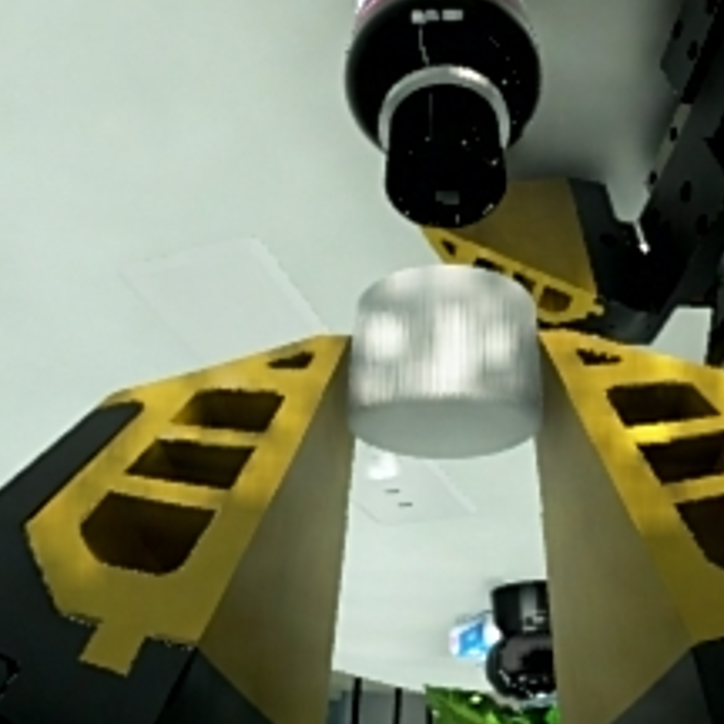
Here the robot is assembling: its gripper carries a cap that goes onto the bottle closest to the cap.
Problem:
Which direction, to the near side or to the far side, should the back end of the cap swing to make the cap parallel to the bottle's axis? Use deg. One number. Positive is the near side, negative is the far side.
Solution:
+8

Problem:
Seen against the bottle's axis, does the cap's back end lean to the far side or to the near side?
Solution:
far side

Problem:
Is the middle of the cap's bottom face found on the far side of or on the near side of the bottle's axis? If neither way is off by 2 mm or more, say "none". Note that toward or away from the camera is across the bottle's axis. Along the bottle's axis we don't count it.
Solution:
none

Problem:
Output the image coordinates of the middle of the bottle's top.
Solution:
(445, 184)

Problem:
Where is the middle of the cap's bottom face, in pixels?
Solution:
(445, 314)

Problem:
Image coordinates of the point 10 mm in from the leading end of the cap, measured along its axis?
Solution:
(445, 373)

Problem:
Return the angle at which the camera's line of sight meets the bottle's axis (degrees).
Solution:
40

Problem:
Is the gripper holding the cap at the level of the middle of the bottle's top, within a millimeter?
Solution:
no

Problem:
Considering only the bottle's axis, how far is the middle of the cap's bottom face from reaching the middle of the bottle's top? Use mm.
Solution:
31 mm

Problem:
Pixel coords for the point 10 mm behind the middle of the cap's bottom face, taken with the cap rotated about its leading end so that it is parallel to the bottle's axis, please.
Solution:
(446, 368)

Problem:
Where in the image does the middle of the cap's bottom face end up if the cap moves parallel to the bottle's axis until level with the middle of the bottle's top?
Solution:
(444, 186)
